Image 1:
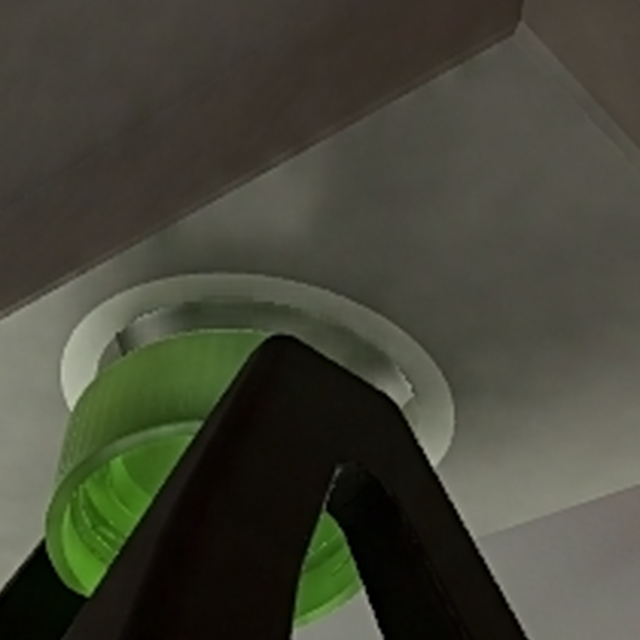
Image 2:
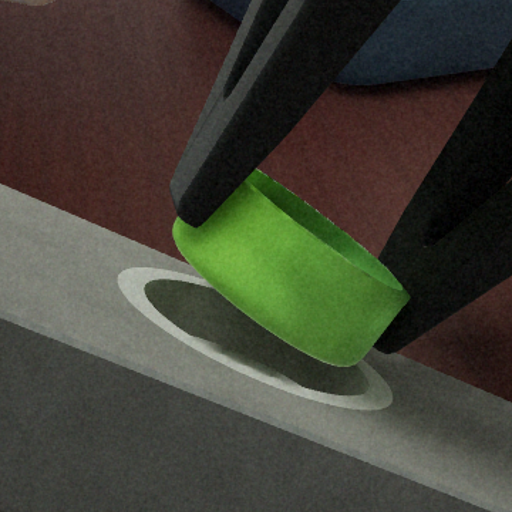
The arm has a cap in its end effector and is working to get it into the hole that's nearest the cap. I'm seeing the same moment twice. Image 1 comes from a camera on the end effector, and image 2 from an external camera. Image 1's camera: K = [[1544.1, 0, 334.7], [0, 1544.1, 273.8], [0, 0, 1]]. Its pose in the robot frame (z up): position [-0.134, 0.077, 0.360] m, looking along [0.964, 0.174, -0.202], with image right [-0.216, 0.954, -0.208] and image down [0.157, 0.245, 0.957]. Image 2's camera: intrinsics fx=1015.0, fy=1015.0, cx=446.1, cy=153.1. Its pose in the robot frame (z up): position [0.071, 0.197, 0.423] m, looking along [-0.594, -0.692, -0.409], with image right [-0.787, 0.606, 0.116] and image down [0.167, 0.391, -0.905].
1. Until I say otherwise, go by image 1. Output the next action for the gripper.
Tilt the cap's back end 8 degrees to the left and 9 degrees further from the camera, pivoting on its leading end. Move the cap 2.2 mm to the right. Then push it straight in.
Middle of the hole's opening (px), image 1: (255, 406)
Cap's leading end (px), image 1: (224, 435)
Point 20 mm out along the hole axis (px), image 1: (214, 584)
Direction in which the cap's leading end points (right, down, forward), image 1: [-0.02, -0.65, 0.76]
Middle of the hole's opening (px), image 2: (259, 335)
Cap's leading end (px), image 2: (261, 300)
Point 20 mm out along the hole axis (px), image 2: (326, 199)
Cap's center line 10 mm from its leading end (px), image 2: (307, 240)
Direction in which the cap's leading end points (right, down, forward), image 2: [-0.61, 0.79, -0.03]
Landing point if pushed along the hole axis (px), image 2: (248, 327)
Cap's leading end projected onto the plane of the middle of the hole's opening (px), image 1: (232, 402)

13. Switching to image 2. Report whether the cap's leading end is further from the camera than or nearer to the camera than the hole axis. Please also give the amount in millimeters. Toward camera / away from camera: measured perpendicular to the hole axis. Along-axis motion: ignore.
Further, 1.3 mm

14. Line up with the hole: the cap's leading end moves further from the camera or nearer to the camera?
Nearer
